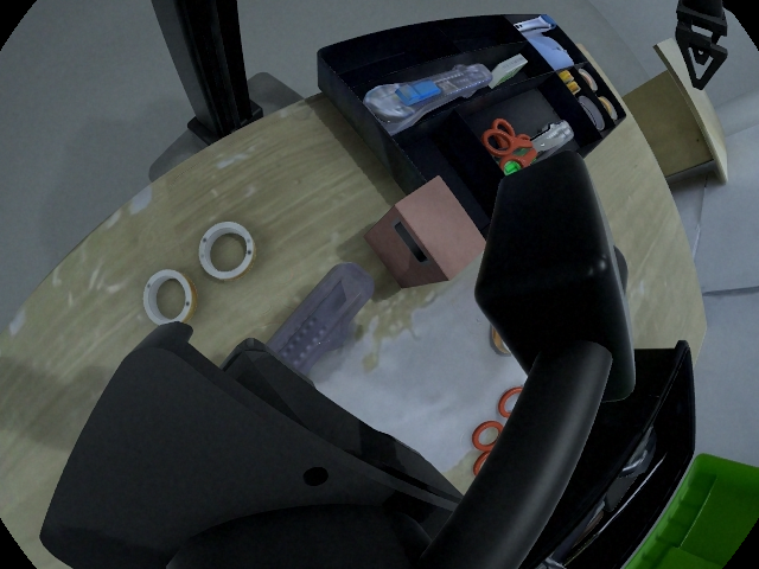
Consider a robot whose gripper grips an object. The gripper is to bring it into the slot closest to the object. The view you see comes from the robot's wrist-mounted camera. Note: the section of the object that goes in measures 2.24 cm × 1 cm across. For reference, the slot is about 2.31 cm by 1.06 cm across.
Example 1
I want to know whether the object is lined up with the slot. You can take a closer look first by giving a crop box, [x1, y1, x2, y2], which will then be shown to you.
[240, 130, 530, 420]
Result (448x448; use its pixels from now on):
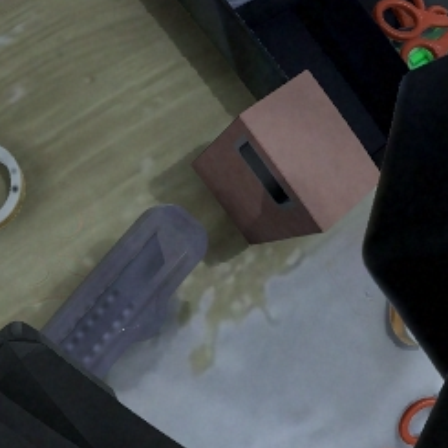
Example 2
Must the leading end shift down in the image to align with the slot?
Yes
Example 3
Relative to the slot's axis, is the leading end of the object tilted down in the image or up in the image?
Up
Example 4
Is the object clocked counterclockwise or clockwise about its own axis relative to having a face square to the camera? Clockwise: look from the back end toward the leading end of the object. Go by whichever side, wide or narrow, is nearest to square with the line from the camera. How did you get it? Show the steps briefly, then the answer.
Across its leading end, its midline runs from [173, 201] to [203, 232]
Square to the camera, that would run from [171, 201] to [206, 232]
So it's rolled about 20° clockwise
=> Clockwise
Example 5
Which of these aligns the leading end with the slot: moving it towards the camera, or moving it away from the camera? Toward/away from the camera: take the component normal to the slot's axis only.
Towards
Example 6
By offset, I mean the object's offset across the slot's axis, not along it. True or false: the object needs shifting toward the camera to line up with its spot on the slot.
True
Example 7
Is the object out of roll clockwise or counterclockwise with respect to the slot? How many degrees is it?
Clockwise, 15°
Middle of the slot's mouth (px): [263, 174]
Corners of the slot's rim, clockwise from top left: [236, 149], [247, 140], [291, 200], [278, 205]
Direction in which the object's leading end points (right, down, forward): [0.62, -0.74, 0.25]
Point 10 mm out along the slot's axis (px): [240, 192]
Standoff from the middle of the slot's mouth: 26.3 mm
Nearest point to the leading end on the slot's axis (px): [200, 223]
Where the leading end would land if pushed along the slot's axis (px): [249, 170]
